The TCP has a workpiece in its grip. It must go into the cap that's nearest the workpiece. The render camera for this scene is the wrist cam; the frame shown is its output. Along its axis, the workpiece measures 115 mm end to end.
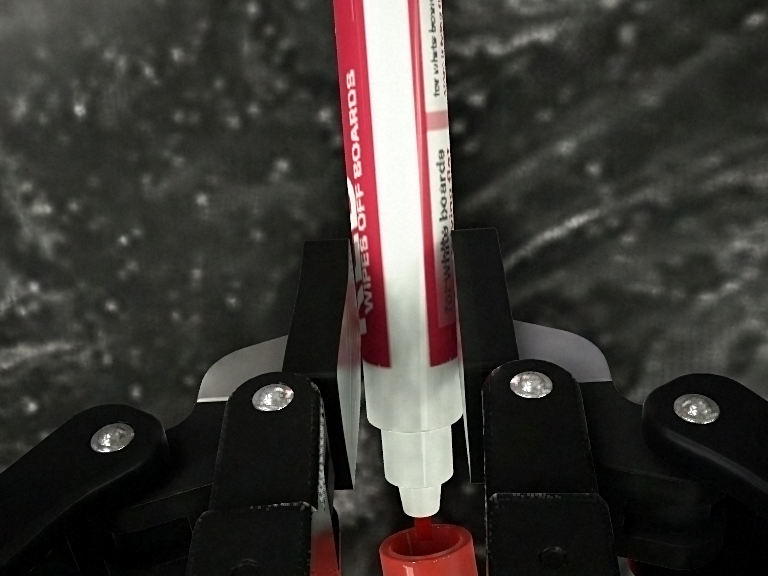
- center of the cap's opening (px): (425, 541)
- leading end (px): (423, 537)
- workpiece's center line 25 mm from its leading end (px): (414, 406)
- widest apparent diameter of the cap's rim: 70 px
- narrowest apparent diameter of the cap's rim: 26 px
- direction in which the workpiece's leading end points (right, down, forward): [0.07, 0.97, 0.22]
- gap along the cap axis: 1.5 mm
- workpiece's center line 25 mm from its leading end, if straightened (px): (402, 402)

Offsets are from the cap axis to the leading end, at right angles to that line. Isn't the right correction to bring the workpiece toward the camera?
No

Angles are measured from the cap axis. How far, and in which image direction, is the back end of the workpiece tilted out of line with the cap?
5° to the right

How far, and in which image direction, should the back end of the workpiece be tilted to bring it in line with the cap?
5° to the left

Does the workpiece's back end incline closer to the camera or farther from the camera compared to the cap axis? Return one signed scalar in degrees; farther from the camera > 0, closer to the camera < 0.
-7

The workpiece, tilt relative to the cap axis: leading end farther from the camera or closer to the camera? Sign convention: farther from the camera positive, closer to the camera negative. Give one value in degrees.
7

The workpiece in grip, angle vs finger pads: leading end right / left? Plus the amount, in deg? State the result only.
0°
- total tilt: 9°
